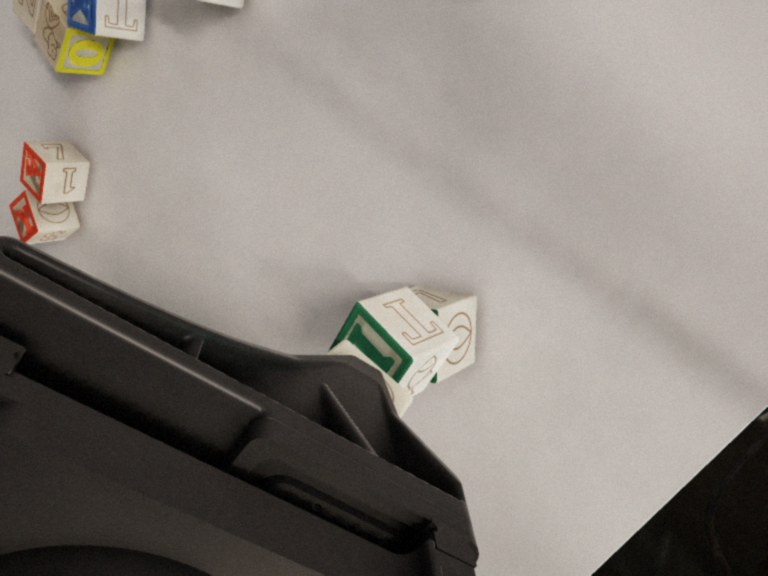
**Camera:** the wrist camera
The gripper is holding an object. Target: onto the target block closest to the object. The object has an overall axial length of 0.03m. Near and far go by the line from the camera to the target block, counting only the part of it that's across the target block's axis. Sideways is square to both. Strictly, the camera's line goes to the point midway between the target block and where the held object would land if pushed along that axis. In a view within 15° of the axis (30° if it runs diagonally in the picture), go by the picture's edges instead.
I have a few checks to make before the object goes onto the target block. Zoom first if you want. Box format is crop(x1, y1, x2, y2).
crop(280, 316, 540, 576)
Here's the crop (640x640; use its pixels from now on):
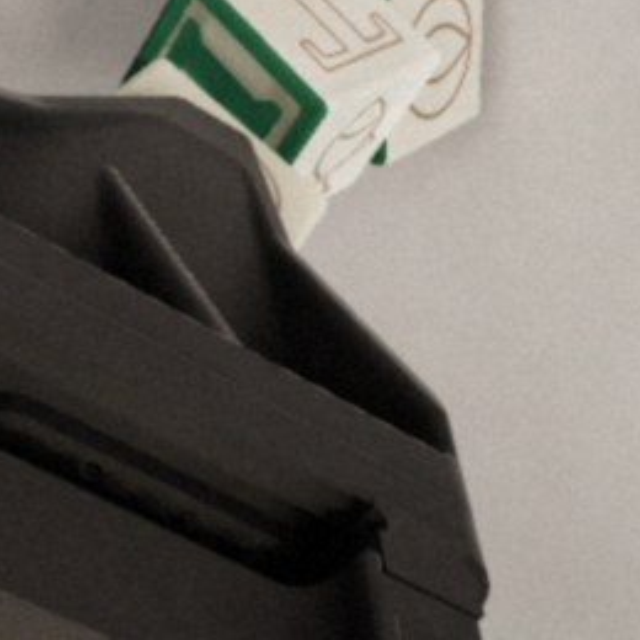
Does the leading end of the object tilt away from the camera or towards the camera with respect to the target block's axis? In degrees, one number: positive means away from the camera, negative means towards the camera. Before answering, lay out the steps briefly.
Leading end at x=183, y=201
10 mm back along its center line: x=158, y=229
If it were straight, that would be at x=133, y=226
The difference has a component of 17.6 px towards the camera
At about 5.26 px/mm, that's 17.6 / 5.26 = 3.3 mm
Its back end leans asin(3.3 / 10) = 19° that way, so its leading end points away from the camera
Final answer: +19
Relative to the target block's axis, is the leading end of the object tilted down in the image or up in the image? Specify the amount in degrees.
Up, 9°
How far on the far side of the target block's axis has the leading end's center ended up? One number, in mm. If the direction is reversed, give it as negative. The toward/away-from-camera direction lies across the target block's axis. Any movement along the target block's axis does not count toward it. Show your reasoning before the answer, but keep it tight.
Leading end at x=183, y=201, target block at x=210, y=107
Gap along the axis ≈ 12.9 mm
Pushed straight on, it lands at x=241, y=173
Its miss has a component of 1.8 px towards the camera
Scale that way ≈ 5.12 px/mm
Offset = 1.8 / 5.12 = 0.4 mm
Final answer: -0.4
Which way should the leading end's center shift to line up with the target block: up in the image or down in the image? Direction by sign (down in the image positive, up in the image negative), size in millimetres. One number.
-10.2
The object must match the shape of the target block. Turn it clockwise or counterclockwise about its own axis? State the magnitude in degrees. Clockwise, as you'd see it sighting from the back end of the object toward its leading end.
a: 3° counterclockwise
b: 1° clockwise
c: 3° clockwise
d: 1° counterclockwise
a
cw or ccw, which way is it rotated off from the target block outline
cw
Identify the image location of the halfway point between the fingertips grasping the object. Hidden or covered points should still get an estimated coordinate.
x=127, y=212
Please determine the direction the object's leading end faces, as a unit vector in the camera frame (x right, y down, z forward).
[0.28, -0.19, 0.94]
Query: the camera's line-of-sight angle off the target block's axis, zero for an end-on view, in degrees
44°
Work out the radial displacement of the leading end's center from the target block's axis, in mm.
10.2 mm
